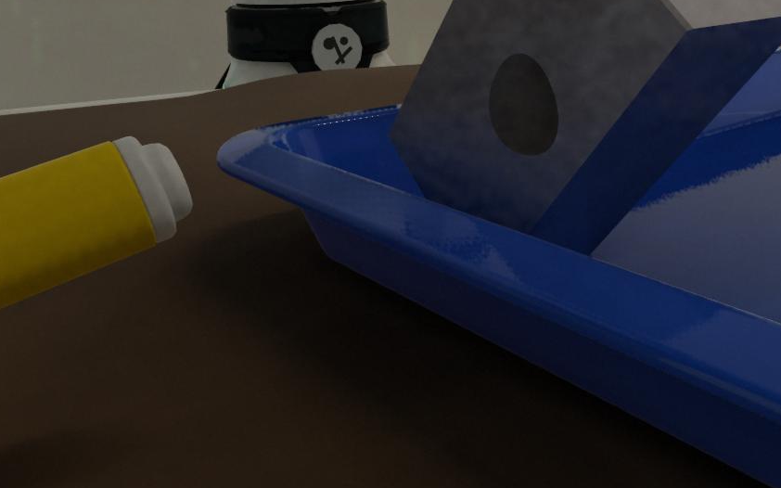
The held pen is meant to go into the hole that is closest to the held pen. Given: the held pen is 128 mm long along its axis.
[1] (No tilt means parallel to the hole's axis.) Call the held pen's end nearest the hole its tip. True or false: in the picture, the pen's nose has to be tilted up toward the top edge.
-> False
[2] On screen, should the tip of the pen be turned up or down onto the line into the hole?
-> down
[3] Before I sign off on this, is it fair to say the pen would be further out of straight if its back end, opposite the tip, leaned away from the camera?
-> Yes
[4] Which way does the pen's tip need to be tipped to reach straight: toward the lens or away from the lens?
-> Away from the lens, by 9°.
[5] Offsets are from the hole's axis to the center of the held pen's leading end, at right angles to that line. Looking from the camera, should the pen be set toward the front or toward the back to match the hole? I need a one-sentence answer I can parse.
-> It should be set toward the back.
